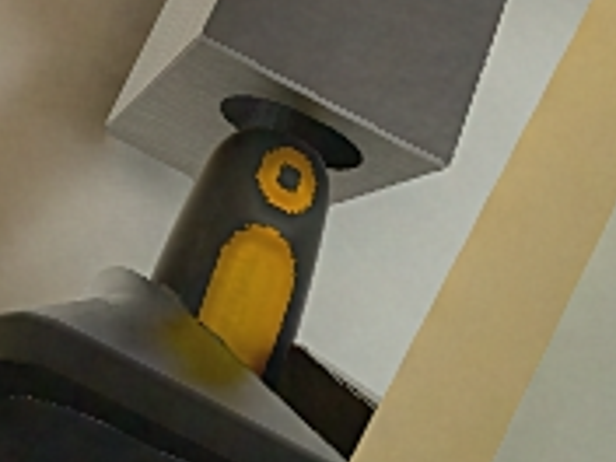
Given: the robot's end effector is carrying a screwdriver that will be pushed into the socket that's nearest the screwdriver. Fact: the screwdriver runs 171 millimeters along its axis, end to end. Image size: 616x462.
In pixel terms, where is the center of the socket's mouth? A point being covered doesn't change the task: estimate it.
[290, 134]

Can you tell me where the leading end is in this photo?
[279, 146]

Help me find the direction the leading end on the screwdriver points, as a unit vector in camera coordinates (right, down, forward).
[0.30, -0.72, 0.62]

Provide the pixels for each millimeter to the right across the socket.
8.3

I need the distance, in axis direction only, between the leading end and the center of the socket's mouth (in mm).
1.9

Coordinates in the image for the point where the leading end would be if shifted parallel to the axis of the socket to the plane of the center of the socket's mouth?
[284, 132]

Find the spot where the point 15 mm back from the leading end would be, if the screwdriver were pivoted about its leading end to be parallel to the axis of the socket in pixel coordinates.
[229, 263]

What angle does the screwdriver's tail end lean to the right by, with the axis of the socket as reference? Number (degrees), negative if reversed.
3

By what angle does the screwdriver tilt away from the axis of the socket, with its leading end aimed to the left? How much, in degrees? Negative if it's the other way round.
3

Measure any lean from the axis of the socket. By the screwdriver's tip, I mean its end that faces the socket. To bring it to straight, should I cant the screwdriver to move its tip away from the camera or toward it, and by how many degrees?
Tip toward the camera, 12°

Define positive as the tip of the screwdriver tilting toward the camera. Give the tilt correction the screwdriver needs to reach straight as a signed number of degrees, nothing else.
12
